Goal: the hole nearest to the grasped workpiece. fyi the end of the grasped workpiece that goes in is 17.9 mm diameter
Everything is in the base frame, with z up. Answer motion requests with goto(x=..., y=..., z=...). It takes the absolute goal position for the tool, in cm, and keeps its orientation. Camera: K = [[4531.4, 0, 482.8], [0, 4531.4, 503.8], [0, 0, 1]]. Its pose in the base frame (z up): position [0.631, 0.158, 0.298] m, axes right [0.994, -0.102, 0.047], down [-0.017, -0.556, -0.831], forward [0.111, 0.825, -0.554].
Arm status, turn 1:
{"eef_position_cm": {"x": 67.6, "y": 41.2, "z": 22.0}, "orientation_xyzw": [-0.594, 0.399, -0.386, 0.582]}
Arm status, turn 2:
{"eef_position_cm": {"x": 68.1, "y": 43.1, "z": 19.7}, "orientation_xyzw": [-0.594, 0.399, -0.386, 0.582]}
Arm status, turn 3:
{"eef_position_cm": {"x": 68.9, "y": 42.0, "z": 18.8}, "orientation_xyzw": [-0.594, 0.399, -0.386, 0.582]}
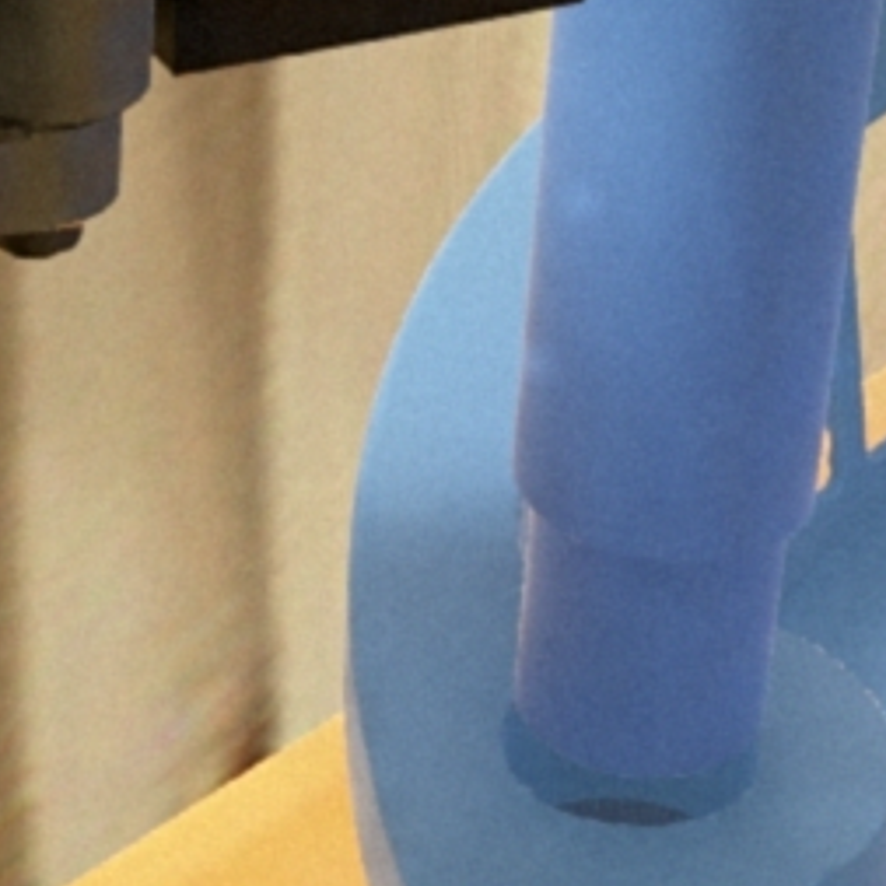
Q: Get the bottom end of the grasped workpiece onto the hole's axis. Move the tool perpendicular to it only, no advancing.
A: goto(x=68.9, y=42.0, z=18.8)
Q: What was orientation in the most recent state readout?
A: [-0.594, 0.399, -0.386, 0.582]
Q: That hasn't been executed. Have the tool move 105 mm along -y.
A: goto(x=68.9, y=31.5, z=18.8)
